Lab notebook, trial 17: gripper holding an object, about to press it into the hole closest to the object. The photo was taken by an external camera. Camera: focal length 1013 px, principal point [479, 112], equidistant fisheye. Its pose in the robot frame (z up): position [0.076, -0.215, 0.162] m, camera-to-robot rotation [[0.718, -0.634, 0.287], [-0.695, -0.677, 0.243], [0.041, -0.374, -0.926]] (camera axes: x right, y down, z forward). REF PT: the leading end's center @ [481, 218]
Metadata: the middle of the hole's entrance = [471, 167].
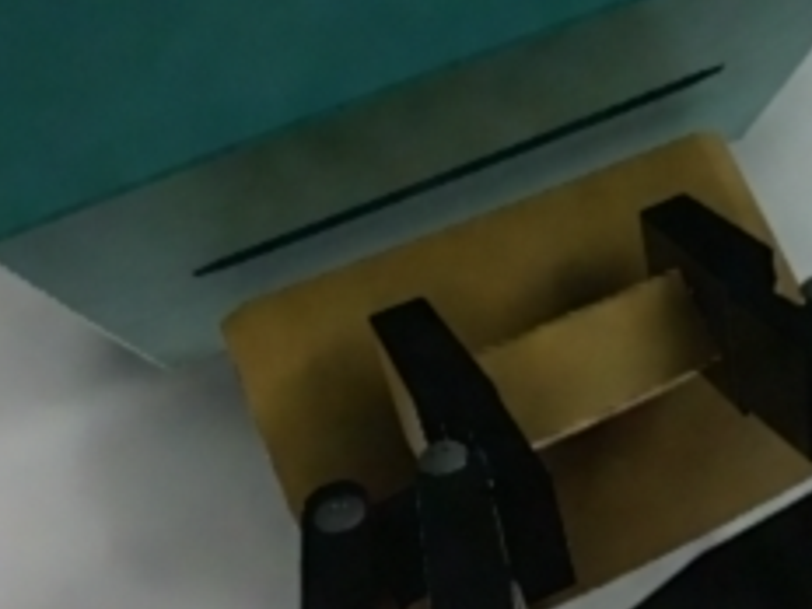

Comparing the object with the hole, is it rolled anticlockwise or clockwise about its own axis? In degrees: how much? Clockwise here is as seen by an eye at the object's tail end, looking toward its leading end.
Clockwise, 4 degrees

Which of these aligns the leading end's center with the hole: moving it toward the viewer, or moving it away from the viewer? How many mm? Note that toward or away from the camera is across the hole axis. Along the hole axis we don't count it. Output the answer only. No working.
Toward, 7.6 mm

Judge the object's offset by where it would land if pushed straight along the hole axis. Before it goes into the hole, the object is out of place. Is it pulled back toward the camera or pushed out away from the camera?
Pushed out

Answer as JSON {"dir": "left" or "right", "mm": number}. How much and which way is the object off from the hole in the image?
{"dir": "left", "mm": 1.5}

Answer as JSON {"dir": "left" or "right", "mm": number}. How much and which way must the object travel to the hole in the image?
{"dir": "right", "mm": 1.5}

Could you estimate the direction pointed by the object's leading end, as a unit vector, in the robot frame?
[0.35, 0.94, -0.02]

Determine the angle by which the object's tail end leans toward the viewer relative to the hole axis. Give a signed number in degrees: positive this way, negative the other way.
1

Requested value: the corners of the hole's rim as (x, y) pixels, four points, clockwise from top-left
[189, 270], [728, 59], [718, 75], [197, 279]

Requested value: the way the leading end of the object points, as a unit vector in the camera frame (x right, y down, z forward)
[-0.40, -0.85, 0.34]

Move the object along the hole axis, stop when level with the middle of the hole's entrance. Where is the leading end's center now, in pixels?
[467, 187]

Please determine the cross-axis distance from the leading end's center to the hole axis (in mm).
7.8 mm
